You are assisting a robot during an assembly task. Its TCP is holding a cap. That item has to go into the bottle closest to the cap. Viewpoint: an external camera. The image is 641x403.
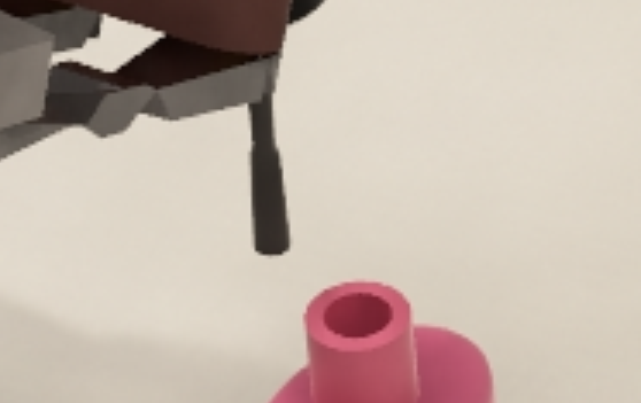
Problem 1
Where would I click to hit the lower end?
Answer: x=272, y=244

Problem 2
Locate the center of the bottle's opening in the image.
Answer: x=357, y=315

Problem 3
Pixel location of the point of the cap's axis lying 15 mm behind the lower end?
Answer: x=262, y=129

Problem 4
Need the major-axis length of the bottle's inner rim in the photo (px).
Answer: 69 px

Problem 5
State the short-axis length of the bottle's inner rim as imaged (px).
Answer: 44 px

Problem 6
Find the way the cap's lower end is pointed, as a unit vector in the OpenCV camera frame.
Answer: [0.08, 0.79, 0.61]

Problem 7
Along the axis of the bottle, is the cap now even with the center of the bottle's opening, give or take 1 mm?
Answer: No

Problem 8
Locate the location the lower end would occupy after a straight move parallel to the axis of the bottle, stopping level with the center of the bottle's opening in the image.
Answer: x=278, y=301

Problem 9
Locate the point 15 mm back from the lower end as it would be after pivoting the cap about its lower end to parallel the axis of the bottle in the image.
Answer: x=260, y=130

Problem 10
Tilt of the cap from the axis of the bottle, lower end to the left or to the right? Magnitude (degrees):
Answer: Left, 1 deg

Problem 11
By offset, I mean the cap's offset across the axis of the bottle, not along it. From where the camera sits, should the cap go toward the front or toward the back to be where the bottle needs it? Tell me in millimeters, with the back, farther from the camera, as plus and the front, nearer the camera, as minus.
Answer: -4 mm

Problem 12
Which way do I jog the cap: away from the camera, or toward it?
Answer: toward

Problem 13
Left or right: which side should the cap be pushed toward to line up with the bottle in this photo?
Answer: right

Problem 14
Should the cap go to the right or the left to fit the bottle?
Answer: It should go to the right.

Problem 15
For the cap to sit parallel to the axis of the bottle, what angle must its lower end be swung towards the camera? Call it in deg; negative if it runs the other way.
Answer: -1
